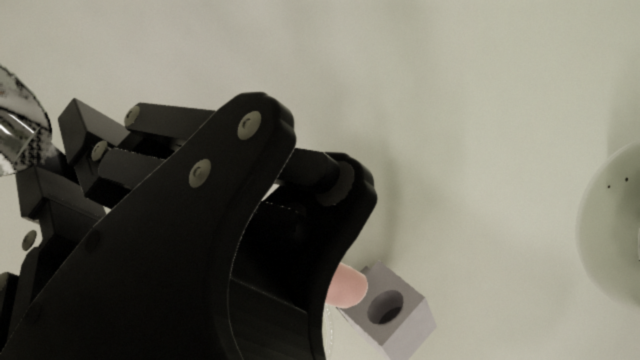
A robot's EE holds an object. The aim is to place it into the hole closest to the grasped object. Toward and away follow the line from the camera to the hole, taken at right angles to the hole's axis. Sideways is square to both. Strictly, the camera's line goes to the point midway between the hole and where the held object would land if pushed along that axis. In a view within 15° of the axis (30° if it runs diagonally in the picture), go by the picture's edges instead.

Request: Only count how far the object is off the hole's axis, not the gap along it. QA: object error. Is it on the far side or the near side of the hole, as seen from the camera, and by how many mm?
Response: Near side, 4.1 mm

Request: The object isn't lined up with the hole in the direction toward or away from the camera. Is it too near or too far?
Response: Too near

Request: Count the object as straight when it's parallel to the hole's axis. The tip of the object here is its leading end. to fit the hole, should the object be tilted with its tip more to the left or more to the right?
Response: left

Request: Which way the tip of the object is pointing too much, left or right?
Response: It points too much to the right.

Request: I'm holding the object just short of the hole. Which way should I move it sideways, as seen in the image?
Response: Right.

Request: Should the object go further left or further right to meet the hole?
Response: right
